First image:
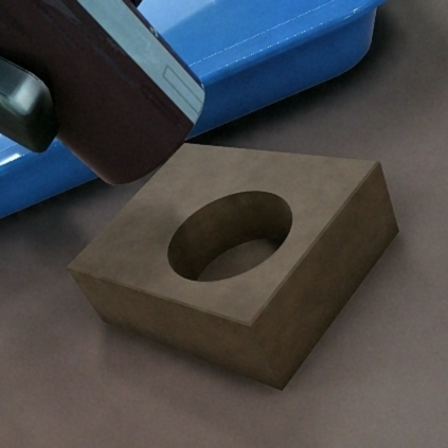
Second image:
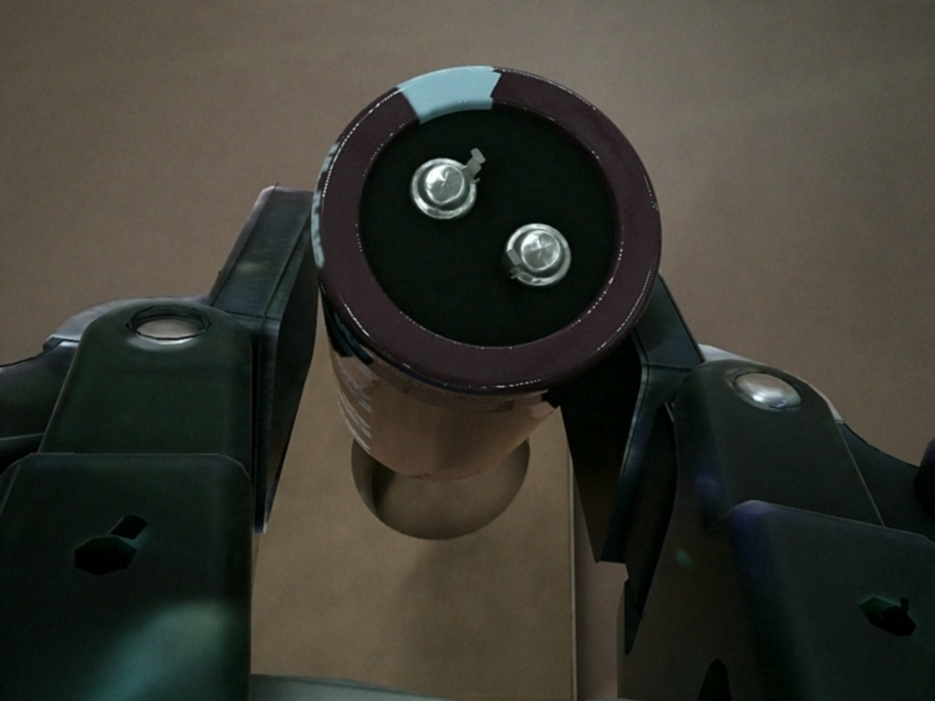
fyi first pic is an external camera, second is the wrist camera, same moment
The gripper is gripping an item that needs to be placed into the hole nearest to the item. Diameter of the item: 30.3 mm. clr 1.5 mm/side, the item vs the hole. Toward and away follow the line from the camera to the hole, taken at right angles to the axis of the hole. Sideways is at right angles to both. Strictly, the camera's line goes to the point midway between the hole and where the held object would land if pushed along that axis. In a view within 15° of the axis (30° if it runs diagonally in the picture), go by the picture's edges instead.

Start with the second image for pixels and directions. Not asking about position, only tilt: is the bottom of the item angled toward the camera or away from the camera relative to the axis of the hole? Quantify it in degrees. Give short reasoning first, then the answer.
Bottom at (439,379)
50 mm back along its center line: (477,261)
If it were straight, that would be at (358,180)
The difference has a component of 108.9 px toward the camera
At about 8.55 px/mm, that's 108.9 / 8.55 = 12.7 mm
Its top leans asin(12.7 / 50) = 15° that way, so its bottom points away from the camera
So: away, 15°

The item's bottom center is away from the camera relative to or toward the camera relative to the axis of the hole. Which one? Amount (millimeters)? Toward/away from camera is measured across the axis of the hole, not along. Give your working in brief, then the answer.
The second image: bottom at (439,379), hole at (439,450)
The first image: bottom at (152,132), hole at (228,234)
Let g be the gap along the axis, d the offset away from the second image's camera, and s the offset to the right in the second image
s ≈ 4.7 mm
In the second image it looks 9.3 mm out along the axis: 0.36 g + 0.93 d - 0.04 s = 9.3
In the first image it looks 27.6 mm out along the axis: 0.81 g - 0.27 d - 0.52 s = 27.6
Solving: g = 35.9 mm, d = -3.7 mm
So: toward, 3.7 mm

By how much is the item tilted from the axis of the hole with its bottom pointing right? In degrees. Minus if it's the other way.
-8
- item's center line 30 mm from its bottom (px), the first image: (55,35)
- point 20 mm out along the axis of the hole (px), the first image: (199,172)
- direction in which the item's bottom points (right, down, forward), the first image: [0.67, 0.52, 0.54]
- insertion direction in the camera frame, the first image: [0.43, 0.67, 0.61]
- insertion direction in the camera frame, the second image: [0.13, 0.42, 0.90]
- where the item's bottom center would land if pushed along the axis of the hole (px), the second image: (470,457)
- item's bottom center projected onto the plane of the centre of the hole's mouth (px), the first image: (210,248)

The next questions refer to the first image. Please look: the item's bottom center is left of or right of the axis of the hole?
left

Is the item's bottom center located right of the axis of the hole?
no

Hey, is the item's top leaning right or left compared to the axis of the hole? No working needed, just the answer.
left
